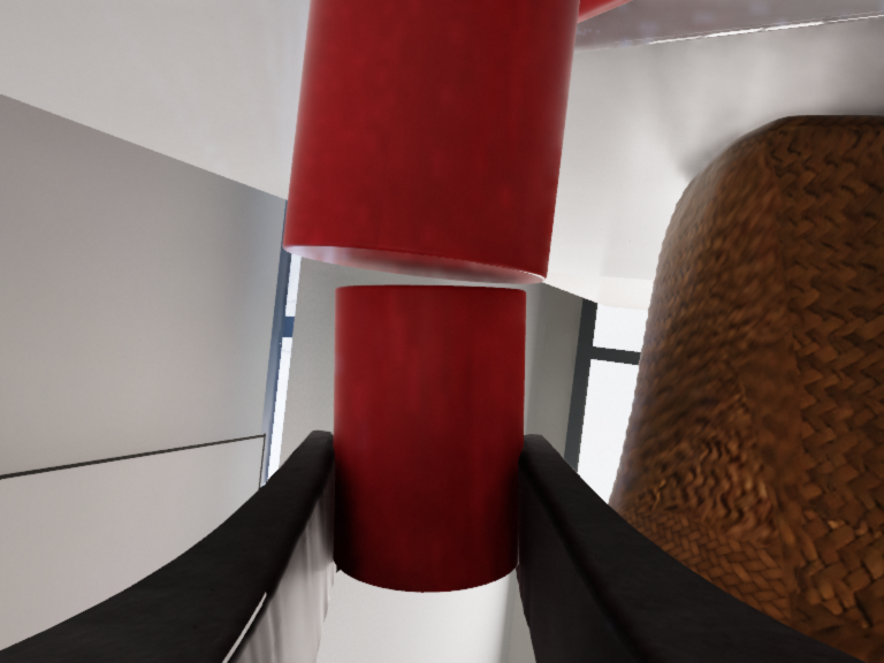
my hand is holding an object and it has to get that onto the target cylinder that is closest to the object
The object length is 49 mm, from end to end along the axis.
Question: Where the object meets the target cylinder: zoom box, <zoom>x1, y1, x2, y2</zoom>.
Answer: <zoom>200, 60, 730, 590</zoom>
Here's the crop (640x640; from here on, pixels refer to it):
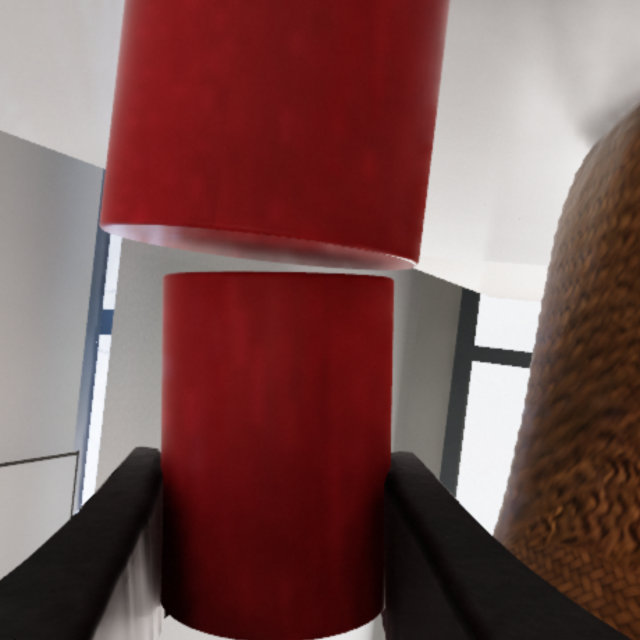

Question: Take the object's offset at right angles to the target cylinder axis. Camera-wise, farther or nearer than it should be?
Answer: Farther

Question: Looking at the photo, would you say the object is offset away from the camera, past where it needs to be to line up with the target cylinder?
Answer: Yes

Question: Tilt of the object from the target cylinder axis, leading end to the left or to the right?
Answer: left
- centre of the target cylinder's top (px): (260, 250)
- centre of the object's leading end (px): (278, 276)
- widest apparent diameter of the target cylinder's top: 322 px
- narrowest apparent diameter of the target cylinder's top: 27 px
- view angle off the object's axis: 88°
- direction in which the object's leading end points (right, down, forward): [0.02, -1.00, -0.03]
